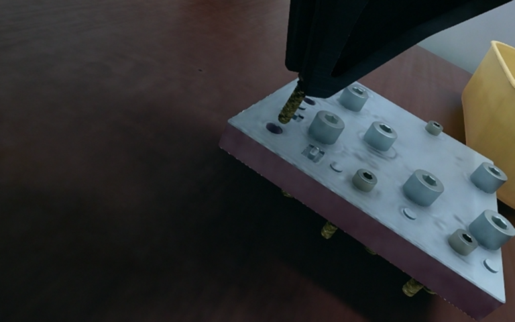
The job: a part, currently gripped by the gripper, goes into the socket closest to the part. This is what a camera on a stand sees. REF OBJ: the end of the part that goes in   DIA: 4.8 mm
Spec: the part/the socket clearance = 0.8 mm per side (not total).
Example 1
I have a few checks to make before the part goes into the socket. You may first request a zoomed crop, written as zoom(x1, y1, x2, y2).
zoom(240, 60, 340, 160)
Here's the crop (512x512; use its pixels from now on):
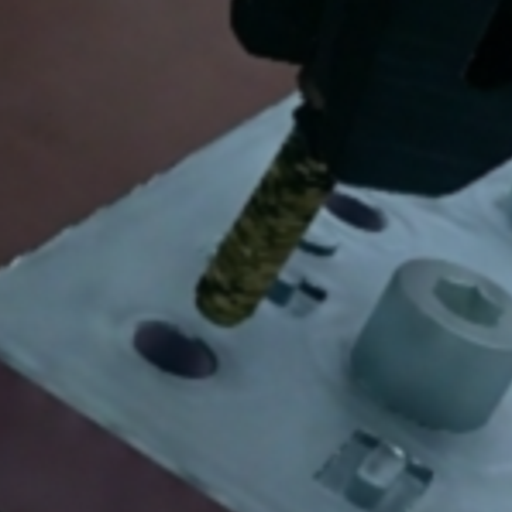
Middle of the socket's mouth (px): [173, 349]
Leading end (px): [216, 312]
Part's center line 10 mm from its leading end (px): [278, 213]
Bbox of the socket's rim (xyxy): [134, 323, 213, 376]
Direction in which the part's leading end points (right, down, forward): [-0.41, 0.66, 0.63]
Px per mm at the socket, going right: 13.1
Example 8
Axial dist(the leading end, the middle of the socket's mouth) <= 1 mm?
No
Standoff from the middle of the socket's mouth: 3.3 mm
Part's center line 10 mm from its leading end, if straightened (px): [270, 204]
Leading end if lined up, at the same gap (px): [190, 315]
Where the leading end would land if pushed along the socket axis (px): [199, 345]
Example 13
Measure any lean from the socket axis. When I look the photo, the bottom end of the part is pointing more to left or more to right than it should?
left
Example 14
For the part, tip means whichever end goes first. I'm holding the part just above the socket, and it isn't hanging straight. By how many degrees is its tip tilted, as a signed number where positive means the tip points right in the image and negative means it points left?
-5°
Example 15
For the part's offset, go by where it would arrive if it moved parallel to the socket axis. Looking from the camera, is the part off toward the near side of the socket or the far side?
Far side
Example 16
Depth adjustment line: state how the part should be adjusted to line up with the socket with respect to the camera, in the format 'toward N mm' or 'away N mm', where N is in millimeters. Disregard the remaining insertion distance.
toward 2.3 mm
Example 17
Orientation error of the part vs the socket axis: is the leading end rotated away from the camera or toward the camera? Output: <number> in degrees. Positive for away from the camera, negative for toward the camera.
4
